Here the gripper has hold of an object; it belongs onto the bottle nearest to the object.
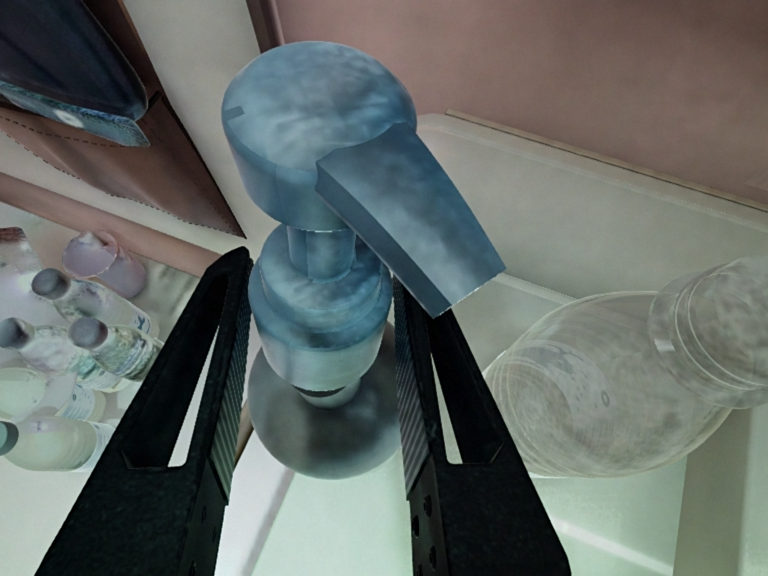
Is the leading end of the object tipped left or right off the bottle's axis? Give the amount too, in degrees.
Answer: 6° left
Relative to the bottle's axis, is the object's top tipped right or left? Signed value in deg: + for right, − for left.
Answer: 6
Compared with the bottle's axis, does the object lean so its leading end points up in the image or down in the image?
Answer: down
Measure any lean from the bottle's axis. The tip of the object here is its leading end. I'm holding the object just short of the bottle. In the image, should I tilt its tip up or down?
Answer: Up
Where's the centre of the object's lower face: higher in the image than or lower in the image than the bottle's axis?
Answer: lower
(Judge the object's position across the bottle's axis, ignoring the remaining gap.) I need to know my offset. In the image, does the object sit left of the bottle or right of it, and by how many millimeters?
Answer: Right of it, 4.6 mm
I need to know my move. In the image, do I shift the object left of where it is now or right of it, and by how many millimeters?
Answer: Left of it, 4.6 mm
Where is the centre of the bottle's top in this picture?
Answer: [321, 360]
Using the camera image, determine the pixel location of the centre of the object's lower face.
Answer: [322, 335]
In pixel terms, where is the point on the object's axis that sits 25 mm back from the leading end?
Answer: [322, 285]
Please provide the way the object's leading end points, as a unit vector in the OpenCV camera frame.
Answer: [-0.12, 0.50, 0.86]
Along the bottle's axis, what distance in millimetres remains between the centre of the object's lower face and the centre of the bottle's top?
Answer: Unclear from nearly end-on: about 22 to 39 mm. A side view would settle it.
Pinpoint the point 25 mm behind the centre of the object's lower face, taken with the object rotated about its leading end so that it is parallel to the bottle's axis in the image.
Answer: [307, 300]
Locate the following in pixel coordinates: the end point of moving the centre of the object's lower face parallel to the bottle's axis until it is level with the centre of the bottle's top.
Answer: [335, 365]
